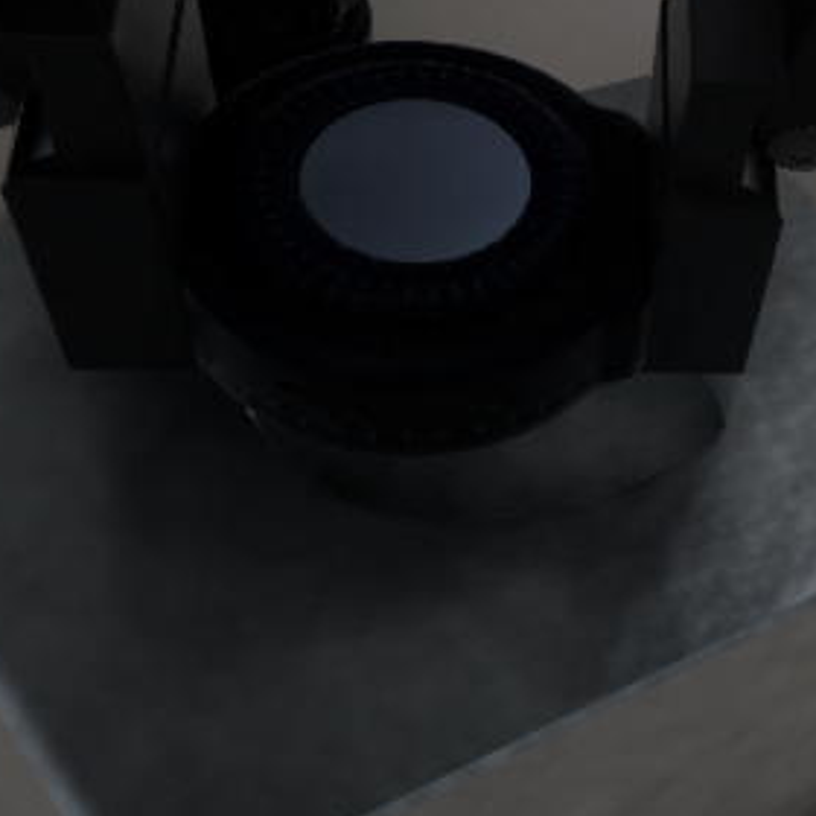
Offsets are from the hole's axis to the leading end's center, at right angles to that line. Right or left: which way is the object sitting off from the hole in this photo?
left

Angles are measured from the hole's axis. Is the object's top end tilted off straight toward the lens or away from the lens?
Toward the lens, 15 degrees.

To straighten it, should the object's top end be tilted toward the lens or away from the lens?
Away from the lens, 15 degrees.
